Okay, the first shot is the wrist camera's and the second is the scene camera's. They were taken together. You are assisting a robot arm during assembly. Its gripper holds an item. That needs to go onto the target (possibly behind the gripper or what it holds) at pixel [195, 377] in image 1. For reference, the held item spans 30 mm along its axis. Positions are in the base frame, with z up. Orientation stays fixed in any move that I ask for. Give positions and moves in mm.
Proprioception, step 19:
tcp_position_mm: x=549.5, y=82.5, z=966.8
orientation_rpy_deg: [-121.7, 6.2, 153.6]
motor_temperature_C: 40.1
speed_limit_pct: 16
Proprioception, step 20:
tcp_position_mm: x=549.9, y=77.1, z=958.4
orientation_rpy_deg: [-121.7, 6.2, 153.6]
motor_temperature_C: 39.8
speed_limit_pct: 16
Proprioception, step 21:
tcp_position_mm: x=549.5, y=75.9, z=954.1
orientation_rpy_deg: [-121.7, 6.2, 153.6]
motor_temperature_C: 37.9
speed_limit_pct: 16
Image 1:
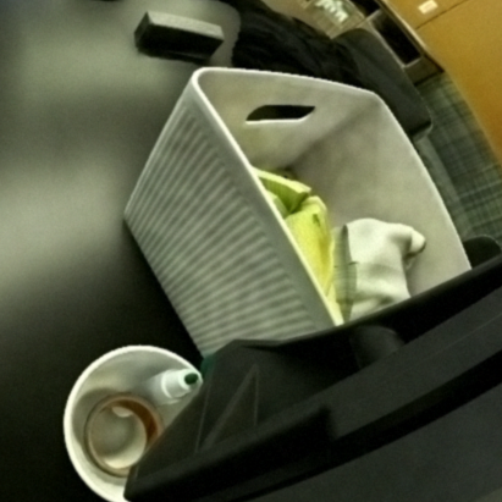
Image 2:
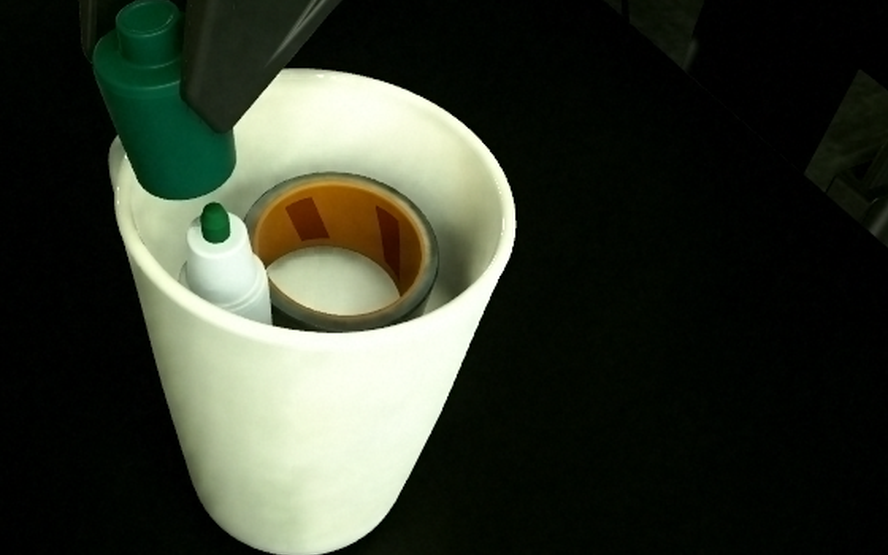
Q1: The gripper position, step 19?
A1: x=549.5, y=82.5, z=966.8
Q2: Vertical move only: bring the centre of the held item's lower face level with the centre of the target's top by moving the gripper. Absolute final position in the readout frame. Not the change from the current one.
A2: x=549.5, y=75.9, z=943.5
